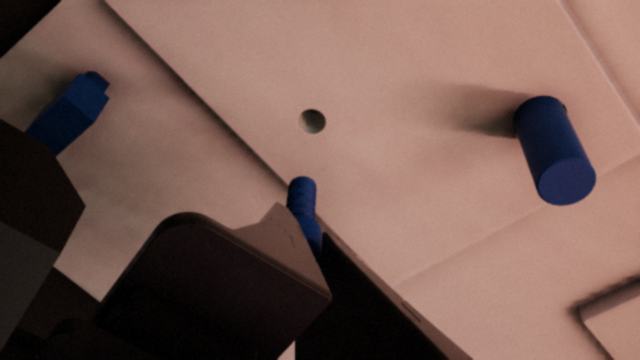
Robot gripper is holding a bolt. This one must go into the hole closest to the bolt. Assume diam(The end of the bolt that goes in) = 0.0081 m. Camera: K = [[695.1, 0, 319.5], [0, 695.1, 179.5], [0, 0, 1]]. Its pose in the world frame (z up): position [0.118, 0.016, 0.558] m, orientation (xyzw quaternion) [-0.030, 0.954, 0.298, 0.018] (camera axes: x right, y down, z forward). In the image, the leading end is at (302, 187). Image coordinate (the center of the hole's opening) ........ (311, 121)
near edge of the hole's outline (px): (313, 109)
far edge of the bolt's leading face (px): (301, 198)
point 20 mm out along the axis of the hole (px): (307, 154)
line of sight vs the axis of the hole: 30°
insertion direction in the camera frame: [0.05, -0.57, 0.82]
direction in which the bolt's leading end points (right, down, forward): [0.04, -0.58, 0.81]

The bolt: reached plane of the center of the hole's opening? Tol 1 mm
no
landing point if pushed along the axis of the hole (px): (310, 128)

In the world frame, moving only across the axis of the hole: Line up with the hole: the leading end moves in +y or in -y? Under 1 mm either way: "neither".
-y

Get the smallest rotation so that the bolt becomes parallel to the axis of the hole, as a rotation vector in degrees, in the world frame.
[1, 1, 0]

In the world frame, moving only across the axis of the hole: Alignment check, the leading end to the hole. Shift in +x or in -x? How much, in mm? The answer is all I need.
0.4 mm -x

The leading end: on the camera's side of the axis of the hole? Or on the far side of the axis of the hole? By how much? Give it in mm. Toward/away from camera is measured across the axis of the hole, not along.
2.6 mm to the far side

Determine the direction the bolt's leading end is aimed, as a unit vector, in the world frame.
[0.02, -0.02, -1.00]
